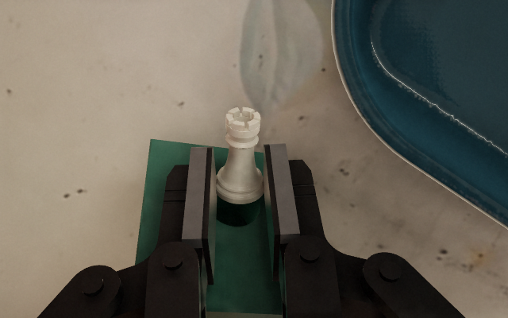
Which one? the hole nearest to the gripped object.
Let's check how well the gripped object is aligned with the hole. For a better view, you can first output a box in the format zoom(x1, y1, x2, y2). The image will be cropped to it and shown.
zoom(160, 80, 340, 260)
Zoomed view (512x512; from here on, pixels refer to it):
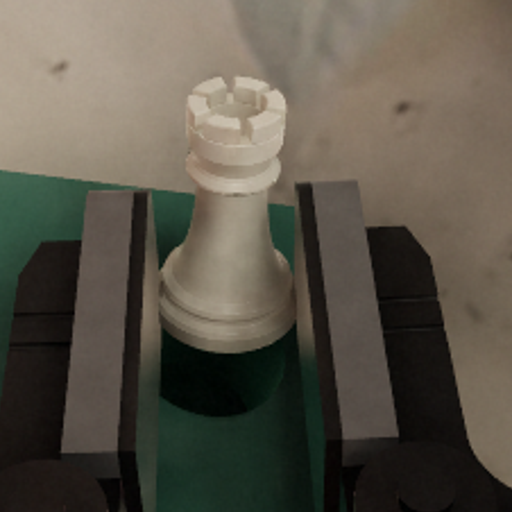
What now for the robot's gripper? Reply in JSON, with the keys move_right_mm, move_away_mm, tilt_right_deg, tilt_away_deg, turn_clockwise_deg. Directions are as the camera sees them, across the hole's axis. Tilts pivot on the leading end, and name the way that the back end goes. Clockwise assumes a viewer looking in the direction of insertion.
{"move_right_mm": -0.1, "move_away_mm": -2.6, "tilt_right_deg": 13, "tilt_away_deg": -10, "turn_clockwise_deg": 0}
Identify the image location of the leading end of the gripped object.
(225, 307)
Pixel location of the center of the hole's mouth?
(209, 349)
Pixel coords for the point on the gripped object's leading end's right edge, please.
(296, 320)
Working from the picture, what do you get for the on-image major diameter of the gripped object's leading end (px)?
145
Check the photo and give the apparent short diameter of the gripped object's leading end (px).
95
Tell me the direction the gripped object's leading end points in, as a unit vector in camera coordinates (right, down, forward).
[-0.06, 0.79, 0.60]
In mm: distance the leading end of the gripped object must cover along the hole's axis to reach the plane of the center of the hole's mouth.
5.4 mm
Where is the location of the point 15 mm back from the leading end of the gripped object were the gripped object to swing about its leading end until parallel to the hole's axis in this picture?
(254, 228)
